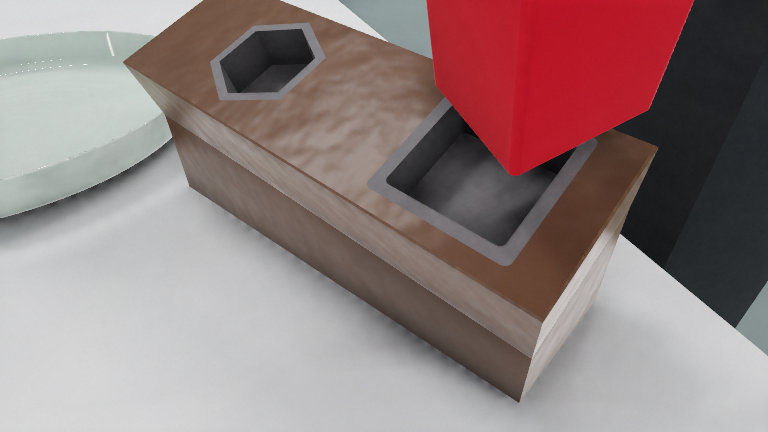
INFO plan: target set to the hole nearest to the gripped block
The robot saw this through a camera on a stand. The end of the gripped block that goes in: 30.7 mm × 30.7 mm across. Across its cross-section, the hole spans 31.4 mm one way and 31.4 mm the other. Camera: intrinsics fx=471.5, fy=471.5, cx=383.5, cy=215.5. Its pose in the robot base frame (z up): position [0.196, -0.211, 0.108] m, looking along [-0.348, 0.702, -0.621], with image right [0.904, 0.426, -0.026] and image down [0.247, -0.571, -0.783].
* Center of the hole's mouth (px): [479, 163]
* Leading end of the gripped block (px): [535, 94]
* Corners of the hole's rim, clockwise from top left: [461, 95], [579, 144], [502, 248], [383, 181]
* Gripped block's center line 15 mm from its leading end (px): [543, 32]
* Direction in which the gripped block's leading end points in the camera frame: [0.18, 0.52, 0.83]
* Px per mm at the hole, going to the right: 4.5
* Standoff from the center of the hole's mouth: 14 mm
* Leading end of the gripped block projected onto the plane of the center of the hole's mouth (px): [529, 139]
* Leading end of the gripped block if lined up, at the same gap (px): [478, 121]
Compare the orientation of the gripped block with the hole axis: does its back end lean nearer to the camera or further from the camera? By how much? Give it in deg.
0°
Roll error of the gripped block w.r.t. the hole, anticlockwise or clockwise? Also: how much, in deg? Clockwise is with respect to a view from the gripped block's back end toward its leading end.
Clockwise, 25°
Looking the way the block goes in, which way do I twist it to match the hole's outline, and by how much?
Counterclockwise, 25°
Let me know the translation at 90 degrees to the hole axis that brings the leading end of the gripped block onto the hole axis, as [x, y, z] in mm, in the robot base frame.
[-8.9, -8.9, -3.5]
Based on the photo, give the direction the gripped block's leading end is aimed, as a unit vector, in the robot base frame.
[0.00, 0.36, -0.93]
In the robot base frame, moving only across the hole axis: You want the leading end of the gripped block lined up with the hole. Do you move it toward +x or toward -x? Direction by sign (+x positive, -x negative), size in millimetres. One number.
-9
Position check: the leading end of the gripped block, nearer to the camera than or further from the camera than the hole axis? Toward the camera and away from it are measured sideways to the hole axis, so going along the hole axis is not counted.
Further
